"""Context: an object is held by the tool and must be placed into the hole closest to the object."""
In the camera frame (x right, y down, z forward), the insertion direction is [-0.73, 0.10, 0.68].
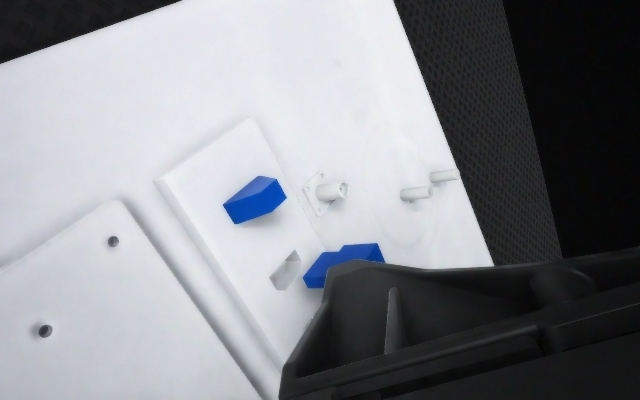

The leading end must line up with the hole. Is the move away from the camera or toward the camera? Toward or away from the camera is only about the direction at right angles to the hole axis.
toward
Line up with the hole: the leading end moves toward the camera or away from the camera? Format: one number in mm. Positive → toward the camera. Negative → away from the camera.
5
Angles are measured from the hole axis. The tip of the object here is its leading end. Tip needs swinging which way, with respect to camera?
Away from the camera.
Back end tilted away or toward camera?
away
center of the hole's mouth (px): (288, 272)
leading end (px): (316, 272)
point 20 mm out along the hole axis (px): (322, 272)
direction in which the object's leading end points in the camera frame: [-0.78, 0.11, 0.61]
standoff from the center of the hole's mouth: 12 mm
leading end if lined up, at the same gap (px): (307, 272)
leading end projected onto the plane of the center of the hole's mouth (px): (297, 272)
